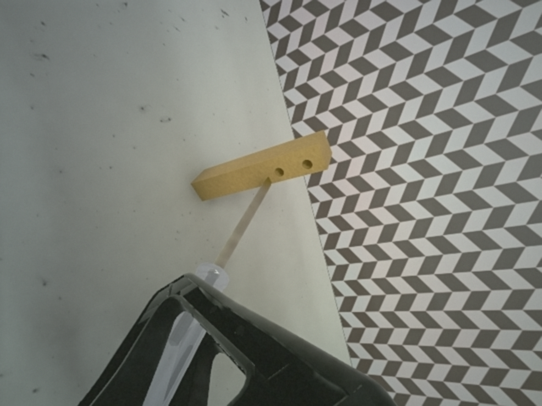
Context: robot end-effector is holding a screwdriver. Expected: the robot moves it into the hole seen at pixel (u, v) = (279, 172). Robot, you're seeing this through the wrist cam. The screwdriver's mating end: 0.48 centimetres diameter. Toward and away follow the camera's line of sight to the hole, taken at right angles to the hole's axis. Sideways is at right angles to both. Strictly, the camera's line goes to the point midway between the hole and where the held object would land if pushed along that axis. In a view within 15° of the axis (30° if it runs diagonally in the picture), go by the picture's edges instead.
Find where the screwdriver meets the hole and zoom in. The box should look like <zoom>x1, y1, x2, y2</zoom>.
<zoom>210, 140, 310, 240</zoom>
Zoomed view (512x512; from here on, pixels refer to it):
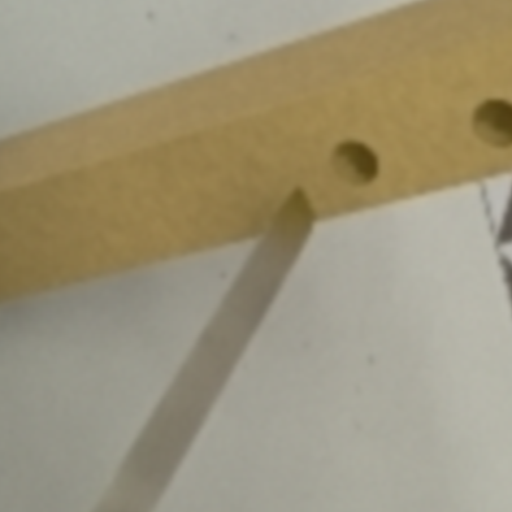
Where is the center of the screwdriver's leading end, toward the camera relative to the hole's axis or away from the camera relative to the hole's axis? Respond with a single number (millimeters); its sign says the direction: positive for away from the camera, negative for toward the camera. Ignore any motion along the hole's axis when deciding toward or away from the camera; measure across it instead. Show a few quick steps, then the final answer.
Leading end at x=306, y=201, hole at x=354, y=163
Gap along the axis ≈ 2.8 mm
Pushed straight in, it lands at x=313, y=188
Its miss has a component of 42.7 px away from the camera
Scale that way ≈ 7.03 px/mm
Offset = 42.7 / 7.03 = 6.1 mm
Final answer: 6.1
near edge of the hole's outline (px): x=365, y=144
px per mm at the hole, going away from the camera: 7.2
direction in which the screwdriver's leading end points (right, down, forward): [0.31, -0.59, 0.75]
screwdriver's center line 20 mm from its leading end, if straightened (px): x=248, y=300
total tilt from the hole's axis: 0°
